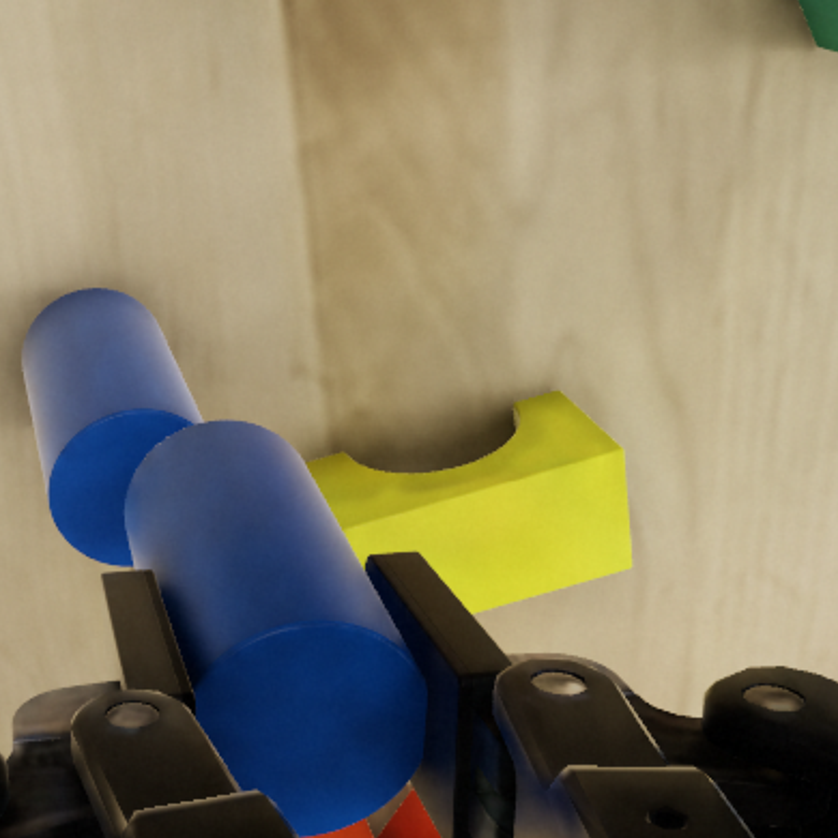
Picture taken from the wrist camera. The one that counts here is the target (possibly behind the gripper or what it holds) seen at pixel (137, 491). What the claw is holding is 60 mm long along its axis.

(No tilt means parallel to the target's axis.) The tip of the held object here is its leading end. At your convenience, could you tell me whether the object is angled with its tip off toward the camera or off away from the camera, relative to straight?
Away

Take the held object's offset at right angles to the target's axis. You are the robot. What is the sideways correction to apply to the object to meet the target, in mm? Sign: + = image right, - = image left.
-11 mm

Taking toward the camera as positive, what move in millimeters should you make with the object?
-1 mm
